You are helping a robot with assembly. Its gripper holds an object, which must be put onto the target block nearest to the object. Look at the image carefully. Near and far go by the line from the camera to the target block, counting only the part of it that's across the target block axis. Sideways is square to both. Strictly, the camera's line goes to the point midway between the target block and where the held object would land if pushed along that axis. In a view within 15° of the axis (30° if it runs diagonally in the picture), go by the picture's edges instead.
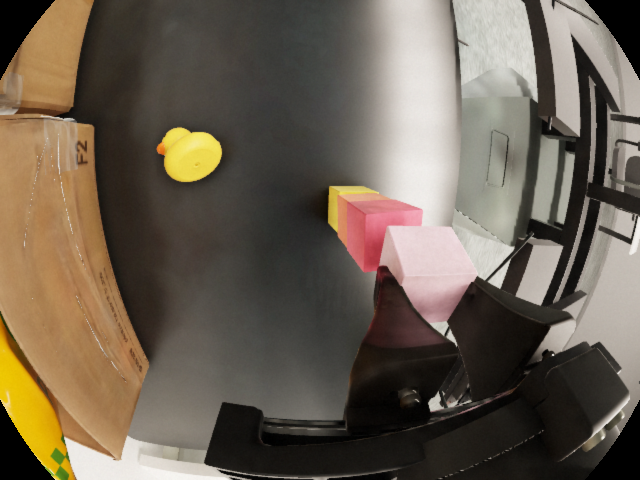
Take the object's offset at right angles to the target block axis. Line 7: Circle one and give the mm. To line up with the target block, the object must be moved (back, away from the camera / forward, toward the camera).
Forward, toward the camera, 4.1 mm
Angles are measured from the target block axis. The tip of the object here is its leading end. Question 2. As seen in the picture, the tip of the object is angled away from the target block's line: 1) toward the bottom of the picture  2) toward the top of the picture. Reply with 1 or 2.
2
